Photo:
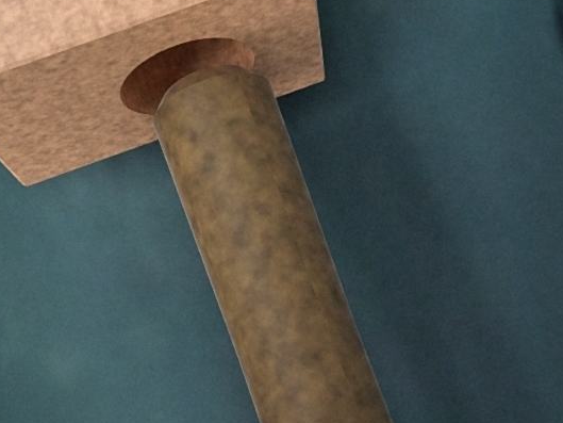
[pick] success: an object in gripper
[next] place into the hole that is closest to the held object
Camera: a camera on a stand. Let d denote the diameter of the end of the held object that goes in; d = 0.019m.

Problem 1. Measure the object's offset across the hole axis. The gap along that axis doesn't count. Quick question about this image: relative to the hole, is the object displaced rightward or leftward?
It's displaced rightward.
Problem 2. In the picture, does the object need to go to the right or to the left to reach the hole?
It needs to go to the left.
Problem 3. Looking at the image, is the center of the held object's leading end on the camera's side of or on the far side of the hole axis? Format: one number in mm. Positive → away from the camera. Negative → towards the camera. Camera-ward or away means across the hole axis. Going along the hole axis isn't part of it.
0
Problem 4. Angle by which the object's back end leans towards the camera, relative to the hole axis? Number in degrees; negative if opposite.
-1.1
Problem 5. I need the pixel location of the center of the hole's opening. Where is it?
[188, 78]
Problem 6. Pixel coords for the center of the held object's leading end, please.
[206, 89]
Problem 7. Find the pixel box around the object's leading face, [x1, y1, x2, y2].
[155, 59, 256, 116]
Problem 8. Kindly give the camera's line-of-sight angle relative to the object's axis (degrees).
64.3
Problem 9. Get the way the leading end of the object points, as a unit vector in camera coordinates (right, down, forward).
[-0.34, -0.89, 0.31]
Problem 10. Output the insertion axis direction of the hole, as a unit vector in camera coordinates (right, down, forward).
[-0.33, -0.88, 0.33]
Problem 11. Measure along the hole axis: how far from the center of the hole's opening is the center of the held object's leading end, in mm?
3 mm
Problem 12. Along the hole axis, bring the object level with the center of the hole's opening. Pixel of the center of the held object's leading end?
[200, 72]
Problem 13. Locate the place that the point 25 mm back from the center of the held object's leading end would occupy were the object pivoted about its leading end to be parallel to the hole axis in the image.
[258, 233]
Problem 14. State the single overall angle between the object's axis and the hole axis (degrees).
1.2
